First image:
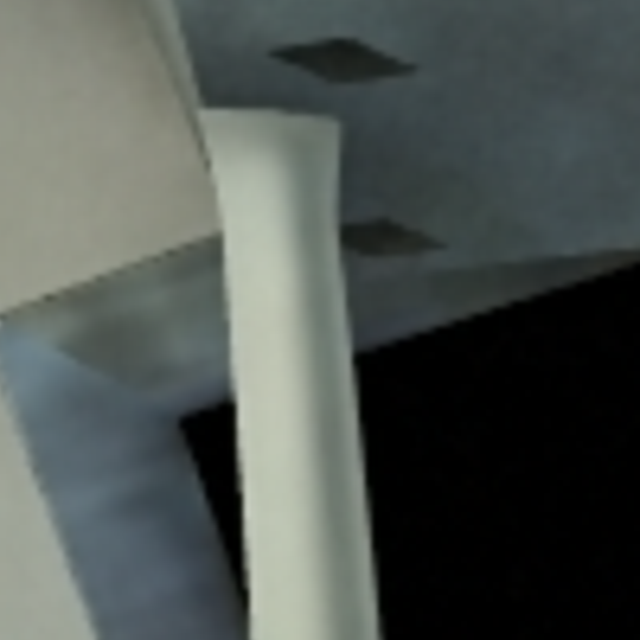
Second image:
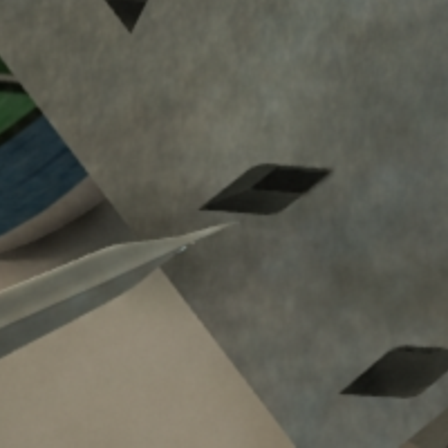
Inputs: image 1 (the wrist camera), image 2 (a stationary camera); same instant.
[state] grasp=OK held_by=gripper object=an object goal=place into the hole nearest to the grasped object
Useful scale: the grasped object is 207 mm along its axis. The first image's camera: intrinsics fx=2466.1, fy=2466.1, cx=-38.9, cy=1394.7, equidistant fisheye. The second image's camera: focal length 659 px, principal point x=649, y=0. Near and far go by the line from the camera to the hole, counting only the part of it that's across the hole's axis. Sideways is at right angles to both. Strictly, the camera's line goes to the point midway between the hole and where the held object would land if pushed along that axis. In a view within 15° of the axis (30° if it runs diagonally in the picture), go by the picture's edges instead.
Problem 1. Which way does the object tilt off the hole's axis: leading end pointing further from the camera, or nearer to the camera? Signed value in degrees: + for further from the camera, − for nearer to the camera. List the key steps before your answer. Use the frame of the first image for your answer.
Leading end at x=269, y=112
50 mm back along its center line: x=312, y=561
If it were straight, that would be at x=319, y=563
The difference has a component of 2.5 px nearer to the camera
At about 7.14 px/mm, that's 2.5 / 7.14 = 0.4 mm
Its tail end leans asin(0.4 / 50) = 0° that way
So: 0

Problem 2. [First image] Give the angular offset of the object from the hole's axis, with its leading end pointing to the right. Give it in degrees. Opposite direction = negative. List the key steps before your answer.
Leading end at x=269, y=112
50 mm back along its center line: x=312, y=561
If it were straight, that would be at x=319, y=563
The difference has a component of 6.7 px to the left
At about 12.84 px/mm, that's 6.7 / 12.84 = 0.5 mm
Its tail end leans asin(0.5 / 50) = 1° that way, so its leading end points to the right
So: 1
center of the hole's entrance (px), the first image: x=343, y=61
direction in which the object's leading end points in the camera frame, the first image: [0.00, -0.96, 0.27]
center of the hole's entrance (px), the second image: x=266, y=189
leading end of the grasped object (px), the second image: x=174, y=242
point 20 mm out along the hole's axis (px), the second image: x=145, y=239
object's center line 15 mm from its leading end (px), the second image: x=51, y=296
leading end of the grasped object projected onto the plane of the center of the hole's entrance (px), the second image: x=208, y=226
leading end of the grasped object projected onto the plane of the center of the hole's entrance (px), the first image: x=264, y=68

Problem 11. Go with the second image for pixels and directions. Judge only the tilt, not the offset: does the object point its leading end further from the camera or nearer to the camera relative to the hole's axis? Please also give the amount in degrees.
nearer, 1 deg
